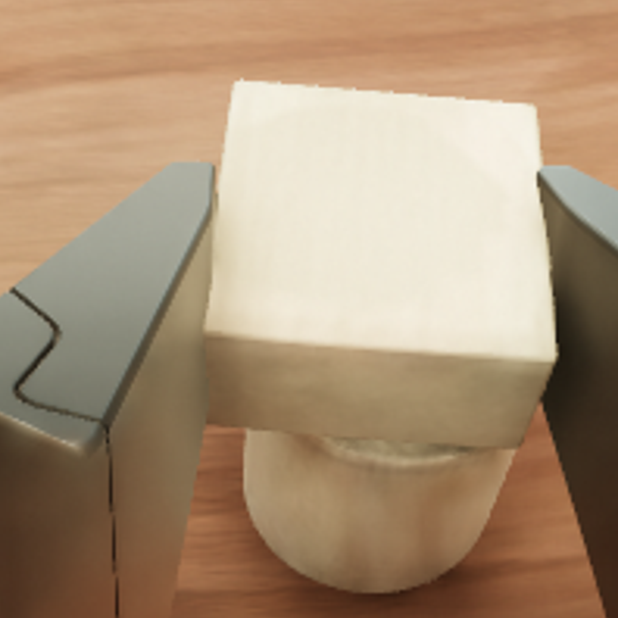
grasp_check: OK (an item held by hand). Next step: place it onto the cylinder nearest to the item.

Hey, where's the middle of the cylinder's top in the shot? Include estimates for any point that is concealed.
(401, 331)
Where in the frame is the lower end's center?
(367, 308)
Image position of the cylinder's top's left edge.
(253, 302)
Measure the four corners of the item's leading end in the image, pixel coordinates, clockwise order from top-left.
(232, 182), (510, 205), (521, 452), (196, 426)
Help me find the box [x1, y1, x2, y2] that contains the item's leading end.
[196, 182, 521, 452]
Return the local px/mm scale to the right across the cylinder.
10.3
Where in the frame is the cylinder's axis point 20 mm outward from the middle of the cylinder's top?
(432, 190)
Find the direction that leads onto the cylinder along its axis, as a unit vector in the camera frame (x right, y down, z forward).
[-0.01, 0.73, 0.68]
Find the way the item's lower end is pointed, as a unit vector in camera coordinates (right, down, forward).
[0.00, 0.72, 0.70]
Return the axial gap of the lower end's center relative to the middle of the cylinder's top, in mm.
2.1 mm
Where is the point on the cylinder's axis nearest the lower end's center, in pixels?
(404, 318)
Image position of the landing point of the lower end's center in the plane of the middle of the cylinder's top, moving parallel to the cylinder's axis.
(364, 321)
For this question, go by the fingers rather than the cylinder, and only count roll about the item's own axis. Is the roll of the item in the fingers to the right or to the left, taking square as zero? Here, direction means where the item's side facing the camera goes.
Left
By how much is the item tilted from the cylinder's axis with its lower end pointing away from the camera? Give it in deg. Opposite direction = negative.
1.4
